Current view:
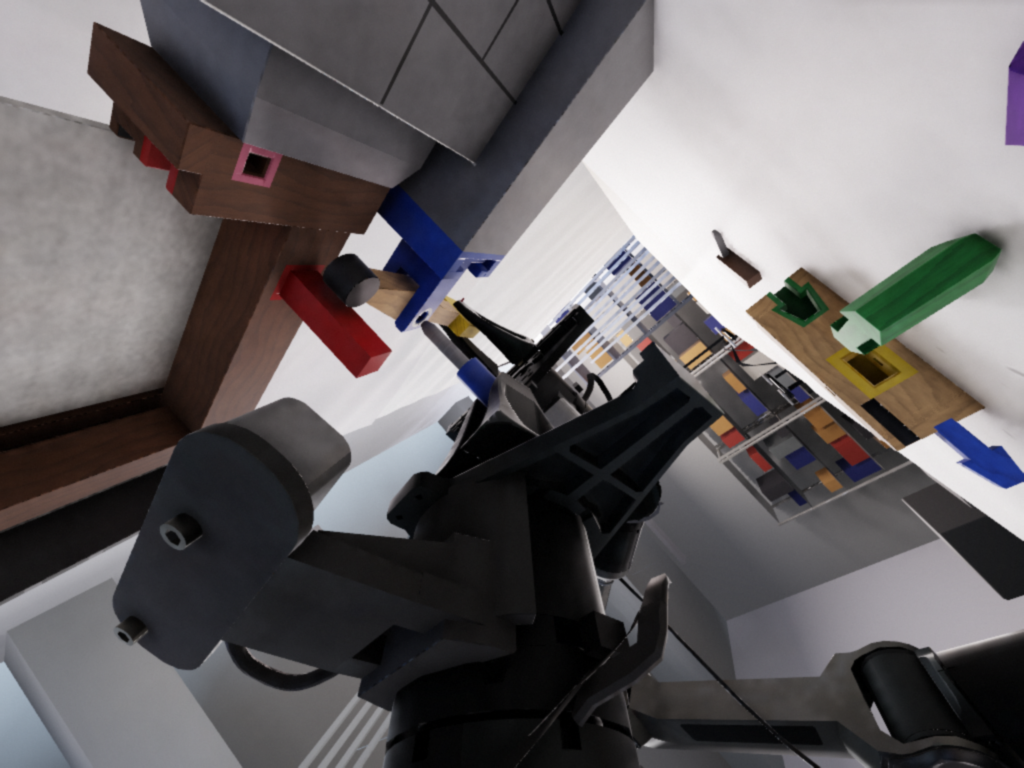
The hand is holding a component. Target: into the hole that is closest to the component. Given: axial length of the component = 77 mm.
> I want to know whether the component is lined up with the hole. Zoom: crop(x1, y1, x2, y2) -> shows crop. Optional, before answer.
crop(380, 270, 480, 370)
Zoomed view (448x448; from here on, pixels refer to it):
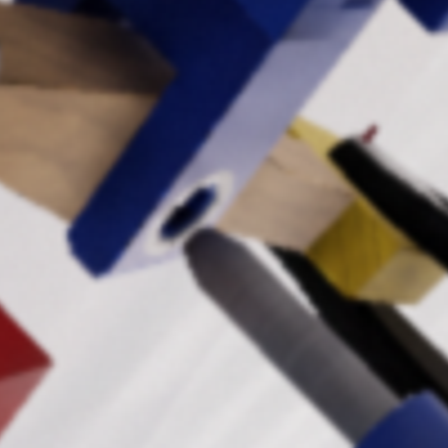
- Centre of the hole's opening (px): [189, 213]
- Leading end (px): [194, 237]
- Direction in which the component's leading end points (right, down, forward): [-0.70, -0.71, 0.09]
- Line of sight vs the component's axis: 69°
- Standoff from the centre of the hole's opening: 5 mm
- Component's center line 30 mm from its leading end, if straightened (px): [363, 410]
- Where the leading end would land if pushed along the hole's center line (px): [165, 208]

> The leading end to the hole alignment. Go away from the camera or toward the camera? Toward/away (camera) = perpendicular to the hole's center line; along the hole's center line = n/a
Away

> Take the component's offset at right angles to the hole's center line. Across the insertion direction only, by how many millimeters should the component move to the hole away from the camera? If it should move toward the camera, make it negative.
+7 mm

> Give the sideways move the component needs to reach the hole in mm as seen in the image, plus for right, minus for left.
+2 mm

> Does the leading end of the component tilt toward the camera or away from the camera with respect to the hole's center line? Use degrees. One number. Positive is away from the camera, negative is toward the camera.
3
